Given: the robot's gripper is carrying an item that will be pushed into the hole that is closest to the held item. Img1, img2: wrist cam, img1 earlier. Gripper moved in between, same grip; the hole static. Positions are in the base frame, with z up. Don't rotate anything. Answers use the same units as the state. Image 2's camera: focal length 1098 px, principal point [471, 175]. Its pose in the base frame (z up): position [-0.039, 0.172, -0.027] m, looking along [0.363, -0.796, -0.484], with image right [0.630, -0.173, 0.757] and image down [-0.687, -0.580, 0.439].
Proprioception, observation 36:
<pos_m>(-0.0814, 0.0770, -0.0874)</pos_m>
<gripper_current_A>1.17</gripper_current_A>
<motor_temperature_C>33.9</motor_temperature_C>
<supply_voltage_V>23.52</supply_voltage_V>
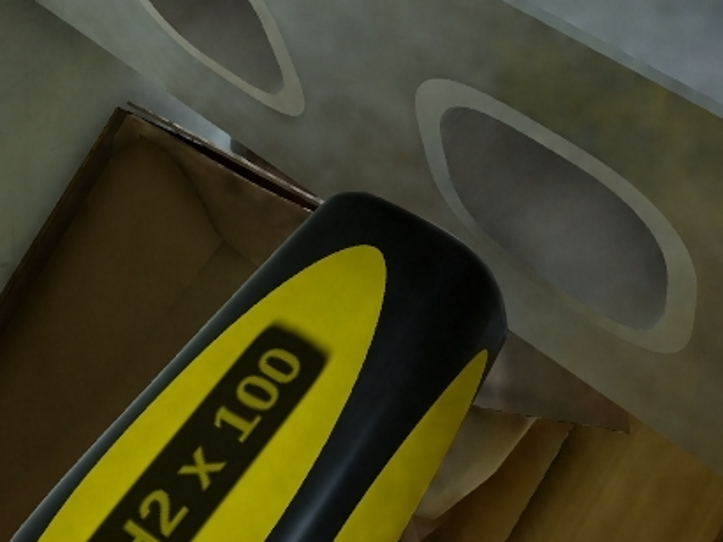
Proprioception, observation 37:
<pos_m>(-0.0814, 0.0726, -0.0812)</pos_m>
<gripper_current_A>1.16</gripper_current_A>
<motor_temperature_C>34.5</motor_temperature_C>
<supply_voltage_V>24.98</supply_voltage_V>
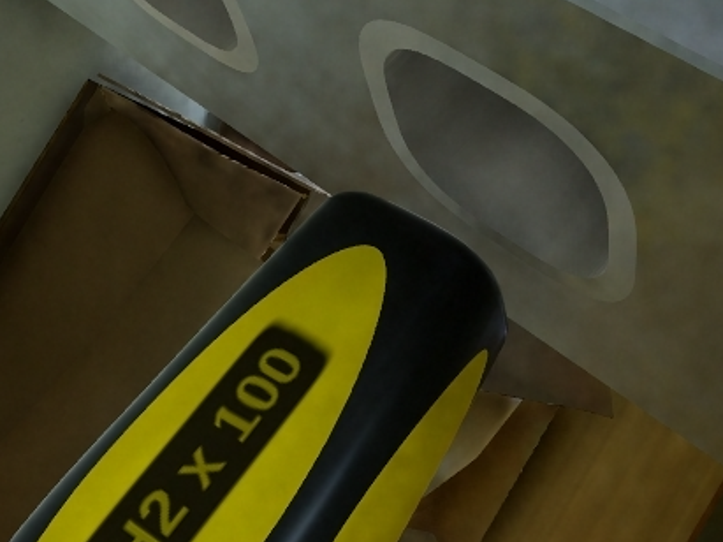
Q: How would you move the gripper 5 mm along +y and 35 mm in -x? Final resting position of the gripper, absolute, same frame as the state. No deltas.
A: (-0.1164, 0.0776, -0.0812)

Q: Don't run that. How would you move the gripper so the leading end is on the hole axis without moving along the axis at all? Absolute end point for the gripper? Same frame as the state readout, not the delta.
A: (-0.0814, 0.0840, -0.0755)
